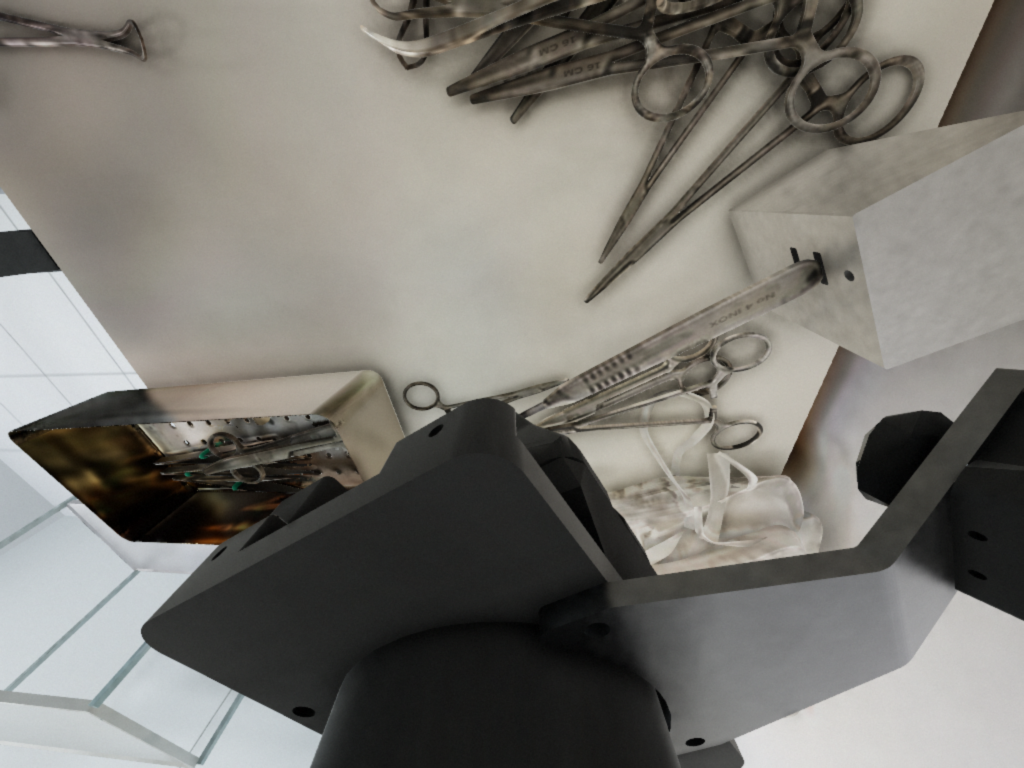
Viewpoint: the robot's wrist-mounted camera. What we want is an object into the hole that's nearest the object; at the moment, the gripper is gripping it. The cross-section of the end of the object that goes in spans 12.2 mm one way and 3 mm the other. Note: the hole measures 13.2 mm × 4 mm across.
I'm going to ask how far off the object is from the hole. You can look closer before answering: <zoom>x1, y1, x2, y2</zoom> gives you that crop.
<zoom>690, 210, 890, 410</zoom>
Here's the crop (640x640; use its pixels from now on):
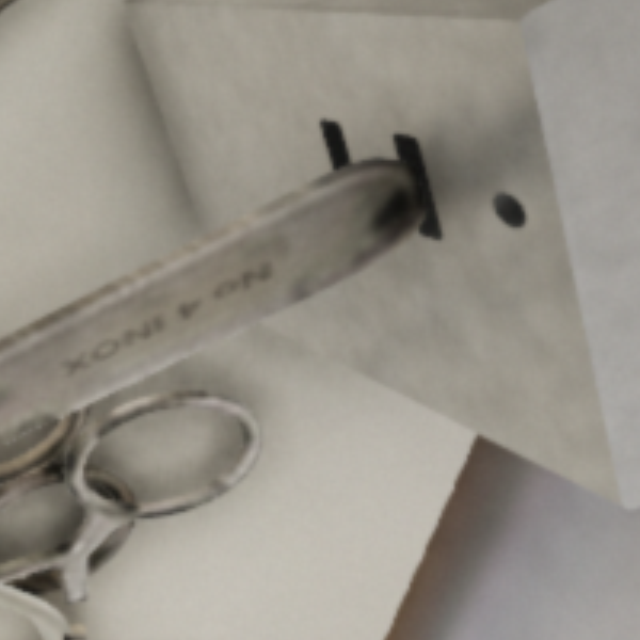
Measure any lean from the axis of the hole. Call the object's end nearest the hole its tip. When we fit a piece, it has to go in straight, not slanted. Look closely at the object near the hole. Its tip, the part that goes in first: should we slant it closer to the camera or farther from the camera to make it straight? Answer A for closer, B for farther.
A
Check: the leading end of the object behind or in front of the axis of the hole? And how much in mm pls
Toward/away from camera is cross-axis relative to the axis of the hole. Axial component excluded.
In front, 2.3 mm
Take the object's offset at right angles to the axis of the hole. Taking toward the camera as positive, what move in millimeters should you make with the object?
-2.3 mm
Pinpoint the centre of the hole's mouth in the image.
(418, 187)
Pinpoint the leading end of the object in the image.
(415, 188)
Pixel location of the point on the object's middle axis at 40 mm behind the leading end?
(42, 372)
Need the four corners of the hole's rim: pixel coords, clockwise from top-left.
(391, 132), (417, 137), (444, 242), (418, 234)
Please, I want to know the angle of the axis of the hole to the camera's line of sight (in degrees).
66 degrees
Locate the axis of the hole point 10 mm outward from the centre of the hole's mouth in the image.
(315, 238)
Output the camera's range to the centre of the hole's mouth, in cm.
16.2 cm
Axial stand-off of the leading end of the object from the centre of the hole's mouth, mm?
1.2 mm
